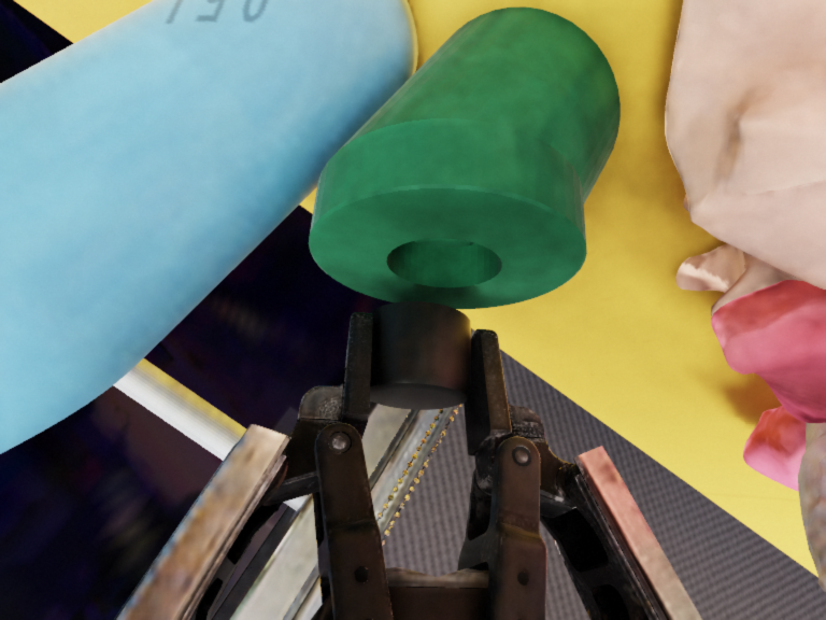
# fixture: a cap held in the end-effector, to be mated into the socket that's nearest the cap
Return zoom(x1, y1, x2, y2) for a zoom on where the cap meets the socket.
zoom(240, 220, 540, 520)
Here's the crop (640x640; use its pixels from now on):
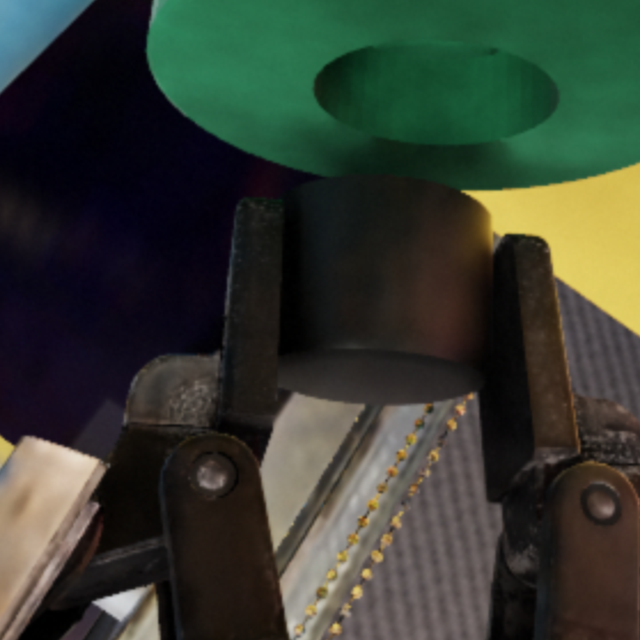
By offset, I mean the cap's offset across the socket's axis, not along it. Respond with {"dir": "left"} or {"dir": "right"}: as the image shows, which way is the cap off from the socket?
{"dir": "left"}
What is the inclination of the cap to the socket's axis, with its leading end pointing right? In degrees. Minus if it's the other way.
-1
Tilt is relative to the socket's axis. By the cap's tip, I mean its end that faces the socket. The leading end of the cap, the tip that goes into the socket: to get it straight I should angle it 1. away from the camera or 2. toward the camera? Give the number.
2
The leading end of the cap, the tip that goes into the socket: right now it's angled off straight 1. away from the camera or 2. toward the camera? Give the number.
1
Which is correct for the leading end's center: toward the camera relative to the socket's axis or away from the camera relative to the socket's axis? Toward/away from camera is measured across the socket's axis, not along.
away
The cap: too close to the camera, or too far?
Too far
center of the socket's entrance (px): x=434, y=98
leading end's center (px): x=380, y=221
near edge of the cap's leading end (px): x=380, y=173
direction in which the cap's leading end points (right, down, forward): [0.05, -0.91, 0.41]
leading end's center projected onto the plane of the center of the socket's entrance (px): x=386, y=136
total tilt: 6°
